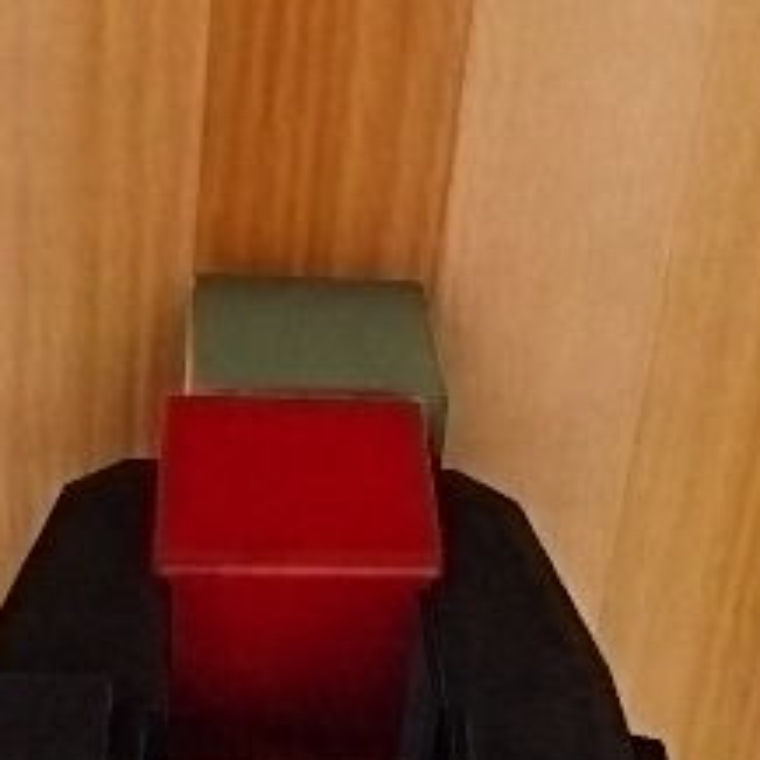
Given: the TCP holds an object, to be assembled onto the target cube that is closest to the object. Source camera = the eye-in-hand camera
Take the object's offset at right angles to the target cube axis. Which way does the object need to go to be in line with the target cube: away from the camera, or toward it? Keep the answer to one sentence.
It needs to go away from the camera.
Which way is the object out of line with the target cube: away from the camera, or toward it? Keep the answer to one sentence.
It is out of line toward the camera.
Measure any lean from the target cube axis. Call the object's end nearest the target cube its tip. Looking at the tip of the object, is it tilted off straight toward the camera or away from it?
Toward
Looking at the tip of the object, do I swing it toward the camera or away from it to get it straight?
Away
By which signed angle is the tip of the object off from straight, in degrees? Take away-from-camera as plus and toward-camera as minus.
-3.4°
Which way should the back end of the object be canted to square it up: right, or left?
It should be canted right.
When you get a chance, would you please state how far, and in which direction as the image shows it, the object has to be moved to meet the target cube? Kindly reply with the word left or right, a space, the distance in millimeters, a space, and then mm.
right 2.8 mm
